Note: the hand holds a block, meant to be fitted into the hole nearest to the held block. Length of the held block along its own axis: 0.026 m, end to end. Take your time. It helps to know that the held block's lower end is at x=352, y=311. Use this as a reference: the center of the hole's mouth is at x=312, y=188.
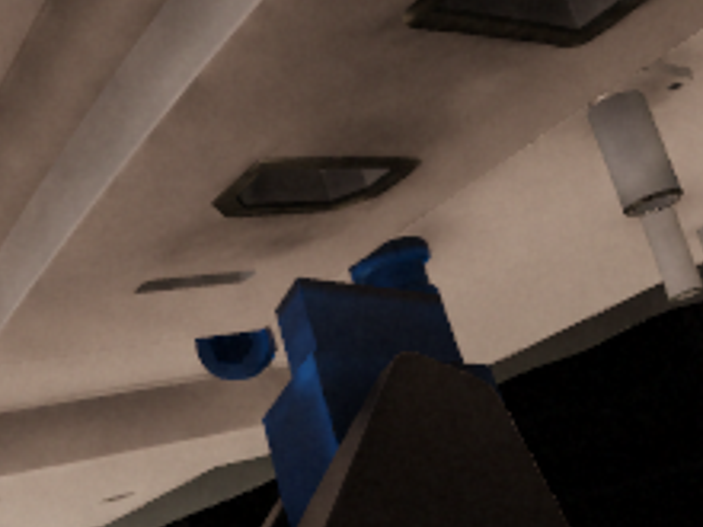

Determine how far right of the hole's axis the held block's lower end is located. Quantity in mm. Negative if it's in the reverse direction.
+0.3
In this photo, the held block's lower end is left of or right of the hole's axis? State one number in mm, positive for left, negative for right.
-0.3
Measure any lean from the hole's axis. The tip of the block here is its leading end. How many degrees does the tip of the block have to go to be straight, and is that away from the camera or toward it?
21.0°, toward the camera
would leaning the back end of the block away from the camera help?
yes
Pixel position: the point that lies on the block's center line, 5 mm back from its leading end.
x=364, y=349
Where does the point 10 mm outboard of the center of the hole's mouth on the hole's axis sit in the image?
x=337, y=272
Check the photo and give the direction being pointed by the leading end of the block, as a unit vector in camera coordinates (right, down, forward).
[-0.28, -0.83, 0.49]
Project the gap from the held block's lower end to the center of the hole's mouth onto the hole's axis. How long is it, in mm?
14.5 mm
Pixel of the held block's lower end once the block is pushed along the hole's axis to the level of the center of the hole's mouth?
x=314, y=189
